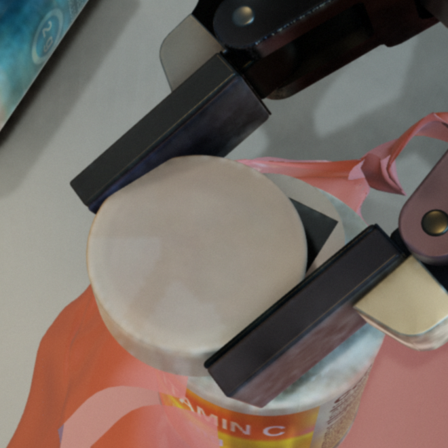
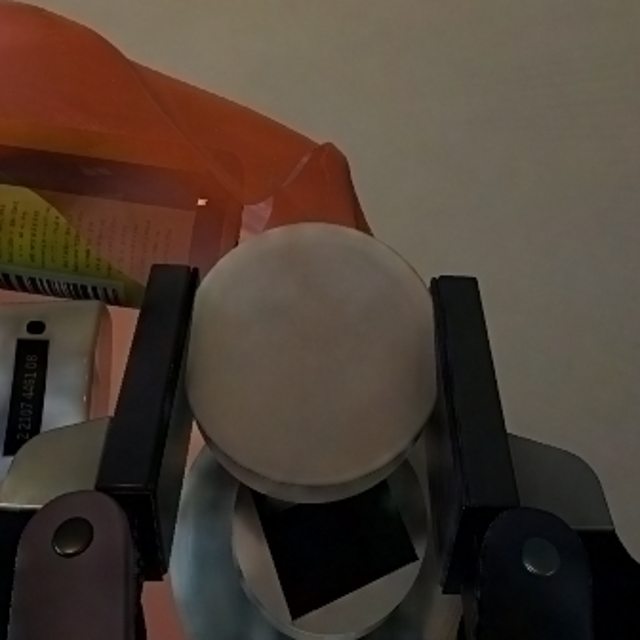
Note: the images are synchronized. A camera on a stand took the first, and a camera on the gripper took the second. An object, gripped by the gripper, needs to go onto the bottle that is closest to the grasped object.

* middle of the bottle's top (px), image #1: [267, 237]
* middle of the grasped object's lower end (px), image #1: [197, 277]
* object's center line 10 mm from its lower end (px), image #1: [195, 254]
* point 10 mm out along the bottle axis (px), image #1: [268, 214]
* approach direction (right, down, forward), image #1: [0.14, 0.47, 0.87]
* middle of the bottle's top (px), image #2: [330, 517]
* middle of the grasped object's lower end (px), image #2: [311, 367]
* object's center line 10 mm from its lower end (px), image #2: [313, 346]
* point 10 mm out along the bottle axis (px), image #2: [333, 507]
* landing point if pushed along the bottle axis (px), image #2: [309, 388]
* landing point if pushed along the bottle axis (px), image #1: [199, 303]

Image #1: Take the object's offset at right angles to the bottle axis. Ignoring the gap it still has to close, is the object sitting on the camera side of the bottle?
Yes

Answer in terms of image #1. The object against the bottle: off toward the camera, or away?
toward the camera

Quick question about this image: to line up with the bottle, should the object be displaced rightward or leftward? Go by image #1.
It should be displaced rightward.

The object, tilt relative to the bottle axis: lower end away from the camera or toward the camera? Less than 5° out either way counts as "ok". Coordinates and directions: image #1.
ok

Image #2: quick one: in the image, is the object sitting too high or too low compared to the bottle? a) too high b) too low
a

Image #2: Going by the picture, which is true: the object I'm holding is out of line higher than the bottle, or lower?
higher
